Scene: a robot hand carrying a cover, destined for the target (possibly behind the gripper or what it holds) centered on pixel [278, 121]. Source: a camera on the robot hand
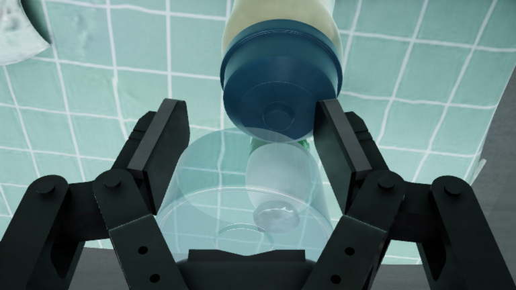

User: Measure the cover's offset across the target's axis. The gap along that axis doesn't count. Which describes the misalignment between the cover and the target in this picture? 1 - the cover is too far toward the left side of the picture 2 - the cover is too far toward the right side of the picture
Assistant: 1
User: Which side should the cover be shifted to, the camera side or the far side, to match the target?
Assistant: The camera side, 2.6 mm.
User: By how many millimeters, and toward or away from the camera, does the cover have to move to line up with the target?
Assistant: 2.6 mm toward the camera.
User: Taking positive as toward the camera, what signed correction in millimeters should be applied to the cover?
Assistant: +2.6 mm
